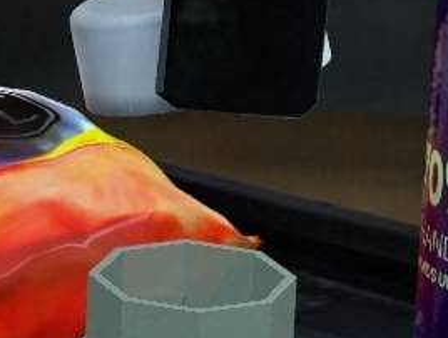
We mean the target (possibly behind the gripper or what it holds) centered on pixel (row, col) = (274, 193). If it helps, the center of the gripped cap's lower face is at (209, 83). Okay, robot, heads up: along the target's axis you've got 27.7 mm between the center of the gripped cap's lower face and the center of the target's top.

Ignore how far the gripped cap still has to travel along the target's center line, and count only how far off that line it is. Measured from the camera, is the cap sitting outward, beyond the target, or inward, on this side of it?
Outward
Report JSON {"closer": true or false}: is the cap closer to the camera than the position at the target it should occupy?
{"closer": false}
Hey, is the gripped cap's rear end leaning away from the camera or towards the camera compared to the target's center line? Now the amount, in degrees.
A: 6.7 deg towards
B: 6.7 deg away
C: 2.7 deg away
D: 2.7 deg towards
B
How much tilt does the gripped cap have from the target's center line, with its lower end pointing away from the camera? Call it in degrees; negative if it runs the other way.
-6.7
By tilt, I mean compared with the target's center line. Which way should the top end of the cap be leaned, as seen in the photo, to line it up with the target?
Right
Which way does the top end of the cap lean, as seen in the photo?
Left
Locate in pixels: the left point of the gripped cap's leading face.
(86, 109)
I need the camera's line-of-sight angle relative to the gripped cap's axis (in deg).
79.6 deg
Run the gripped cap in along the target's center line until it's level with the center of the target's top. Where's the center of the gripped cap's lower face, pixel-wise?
(200, 271)
